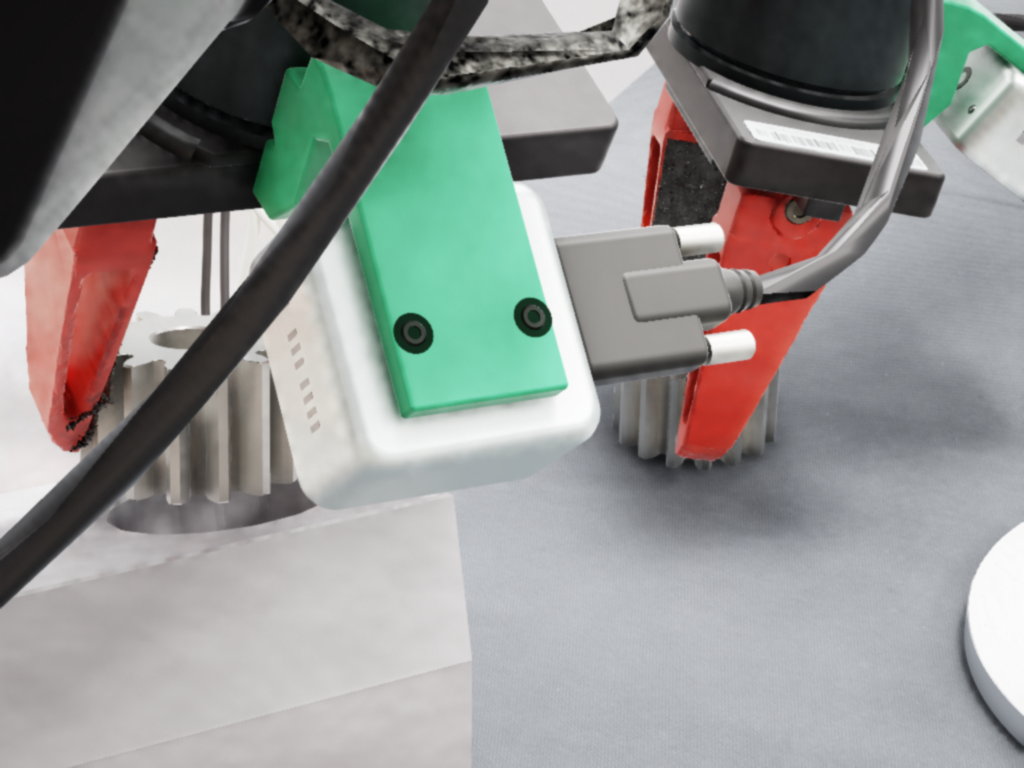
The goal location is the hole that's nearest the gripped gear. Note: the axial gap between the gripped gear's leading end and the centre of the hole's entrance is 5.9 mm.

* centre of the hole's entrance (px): (221, 502)
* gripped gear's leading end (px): (193, 467)
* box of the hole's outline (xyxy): [107, 472, 335, 534]
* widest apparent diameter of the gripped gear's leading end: 223 px
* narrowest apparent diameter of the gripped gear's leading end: 72 px
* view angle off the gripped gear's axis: 71 deg
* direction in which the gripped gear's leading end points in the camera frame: [-0.02, 0.96, 0.29]
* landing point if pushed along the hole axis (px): (197, 497)
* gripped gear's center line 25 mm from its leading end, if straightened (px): (175, 338)

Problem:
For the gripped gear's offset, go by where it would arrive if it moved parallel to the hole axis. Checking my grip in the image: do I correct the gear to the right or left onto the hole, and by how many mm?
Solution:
Right, 4.5 mm

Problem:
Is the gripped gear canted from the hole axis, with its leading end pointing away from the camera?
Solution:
yes

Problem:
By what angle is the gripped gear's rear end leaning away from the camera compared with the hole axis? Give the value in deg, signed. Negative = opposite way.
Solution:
-6

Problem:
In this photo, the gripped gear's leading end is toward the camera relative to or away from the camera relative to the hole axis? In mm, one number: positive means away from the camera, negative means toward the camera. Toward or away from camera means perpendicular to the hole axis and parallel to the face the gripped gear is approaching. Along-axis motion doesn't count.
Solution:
6.3

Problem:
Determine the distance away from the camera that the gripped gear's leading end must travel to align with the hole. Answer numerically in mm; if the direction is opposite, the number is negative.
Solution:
-6.3

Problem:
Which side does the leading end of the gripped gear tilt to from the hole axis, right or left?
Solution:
left

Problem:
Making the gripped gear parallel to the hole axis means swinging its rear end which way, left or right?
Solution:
left
